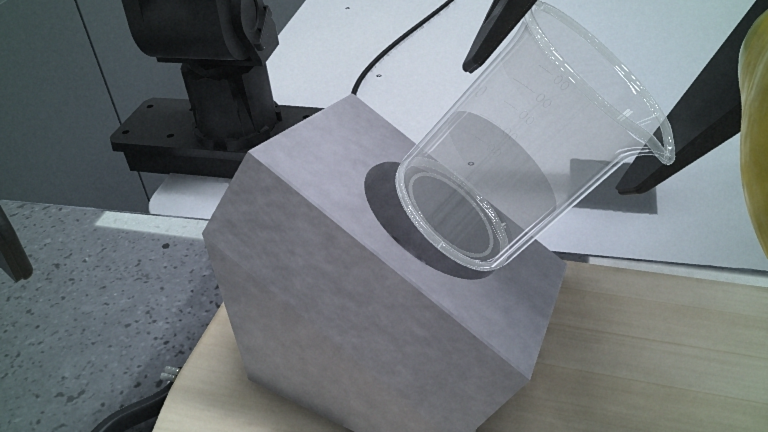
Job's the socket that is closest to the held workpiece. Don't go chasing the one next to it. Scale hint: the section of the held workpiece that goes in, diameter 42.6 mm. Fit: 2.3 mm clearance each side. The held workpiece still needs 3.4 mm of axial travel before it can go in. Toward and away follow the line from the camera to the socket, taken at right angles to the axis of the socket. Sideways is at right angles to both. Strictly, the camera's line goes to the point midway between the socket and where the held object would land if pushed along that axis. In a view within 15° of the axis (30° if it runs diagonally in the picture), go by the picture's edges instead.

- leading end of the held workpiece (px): (449, 215)
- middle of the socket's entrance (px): (433, 217)
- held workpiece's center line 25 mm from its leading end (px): (507, 159)
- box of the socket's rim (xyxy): [364, 161, 498, 279]
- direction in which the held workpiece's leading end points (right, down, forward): [-0.59, 0.62, 0.52]
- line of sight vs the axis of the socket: 61°
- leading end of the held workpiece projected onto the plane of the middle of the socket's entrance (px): (443, 223)
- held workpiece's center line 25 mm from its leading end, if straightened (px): (500, 153)
